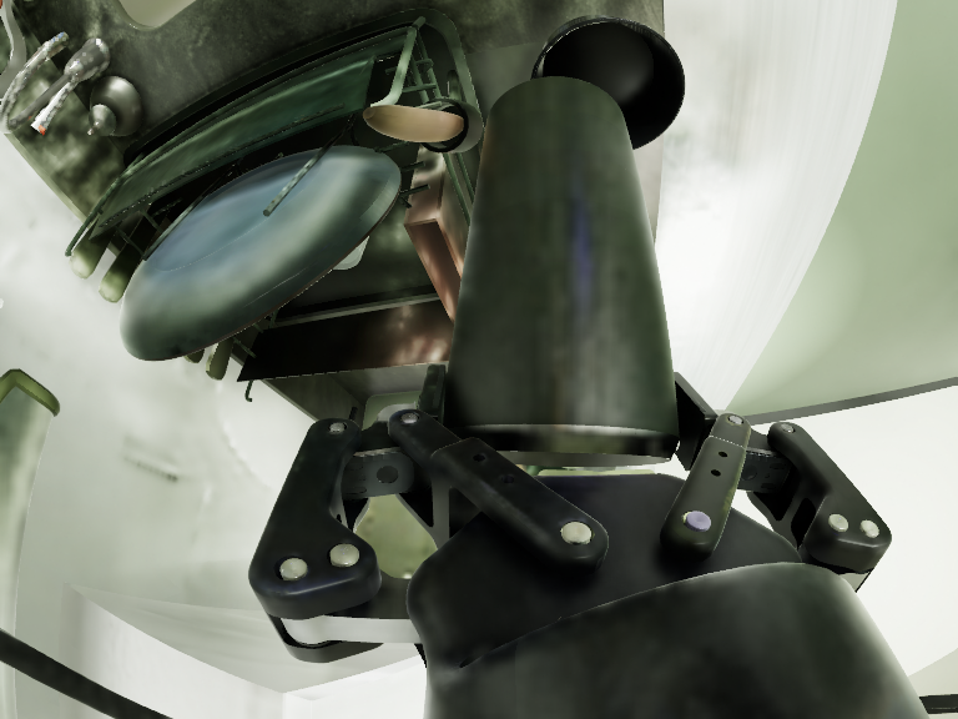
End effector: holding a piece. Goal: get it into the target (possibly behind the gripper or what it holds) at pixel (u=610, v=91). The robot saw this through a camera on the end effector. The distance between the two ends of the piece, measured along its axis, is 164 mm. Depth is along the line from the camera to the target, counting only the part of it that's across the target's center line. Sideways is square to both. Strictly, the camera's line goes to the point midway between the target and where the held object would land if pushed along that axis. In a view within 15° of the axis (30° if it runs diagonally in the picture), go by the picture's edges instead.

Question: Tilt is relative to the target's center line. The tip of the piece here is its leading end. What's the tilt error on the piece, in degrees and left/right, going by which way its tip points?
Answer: 8° right
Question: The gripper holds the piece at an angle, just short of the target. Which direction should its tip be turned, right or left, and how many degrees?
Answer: Left, 8 degrees
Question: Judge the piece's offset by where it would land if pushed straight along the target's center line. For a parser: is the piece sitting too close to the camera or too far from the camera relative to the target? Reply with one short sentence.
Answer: It is too far from the camera.
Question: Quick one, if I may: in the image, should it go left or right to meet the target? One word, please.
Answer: right
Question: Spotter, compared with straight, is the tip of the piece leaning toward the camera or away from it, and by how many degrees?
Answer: Toward the camera, 10°
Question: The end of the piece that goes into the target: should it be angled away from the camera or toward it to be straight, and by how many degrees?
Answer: Away from the camera, 10°
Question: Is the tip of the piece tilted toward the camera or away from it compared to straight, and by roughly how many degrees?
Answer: Toward the camera, 10°
